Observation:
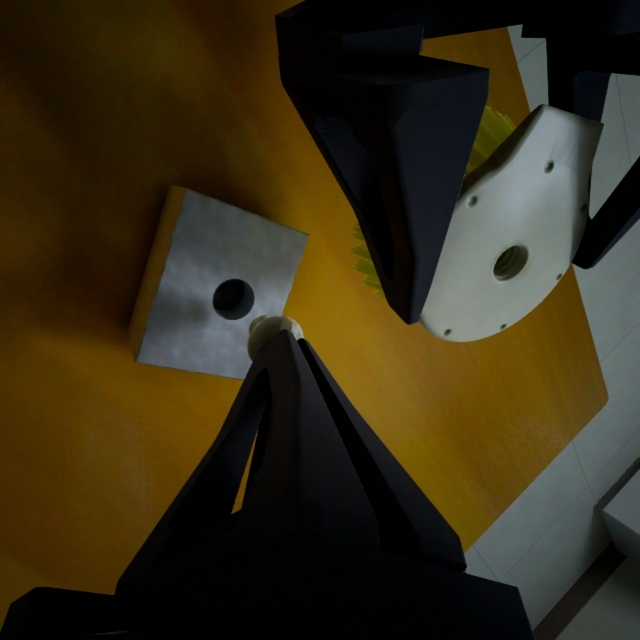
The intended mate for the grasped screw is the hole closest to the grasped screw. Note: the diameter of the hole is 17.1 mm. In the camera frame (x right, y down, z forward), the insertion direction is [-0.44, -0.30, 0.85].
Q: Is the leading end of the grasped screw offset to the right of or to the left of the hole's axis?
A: Right

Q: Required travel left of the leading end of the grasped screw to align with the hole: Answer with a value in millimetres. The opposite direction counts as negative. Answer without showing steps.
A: 5.4

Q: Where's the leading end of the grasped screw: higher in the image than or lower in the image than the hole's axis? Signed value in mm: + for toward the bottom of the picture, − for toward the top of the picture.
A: 6.7

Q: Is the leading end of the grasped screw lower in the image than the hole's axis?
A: Yes

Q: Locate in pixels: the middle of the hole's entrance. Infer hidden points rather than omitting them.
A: (233, 299)

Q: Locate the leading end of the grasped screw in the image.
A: (263, 328)

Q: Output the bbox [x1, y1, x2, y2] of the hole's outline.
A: [212, 278, 254, 320]

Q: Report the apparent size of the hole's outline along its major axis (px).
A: 43

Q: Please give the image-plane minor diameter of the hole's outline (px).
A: 40

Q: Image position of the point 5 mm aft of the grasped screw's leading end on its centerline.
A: (267, 333)

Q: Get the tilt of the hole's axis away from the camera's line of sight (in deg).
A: 22

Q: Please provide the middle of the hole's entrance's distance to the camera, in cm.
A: 18.0 cm

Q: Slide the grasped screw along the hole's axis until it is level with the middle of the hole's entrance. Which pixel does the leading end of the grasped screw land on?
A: (248, 313)

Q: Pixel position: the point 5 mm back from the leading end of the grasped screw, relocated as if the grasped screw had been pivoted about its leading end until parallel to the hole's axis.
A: (267, 332)

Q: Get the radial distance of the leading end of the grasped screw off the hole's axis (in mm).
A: 8.6
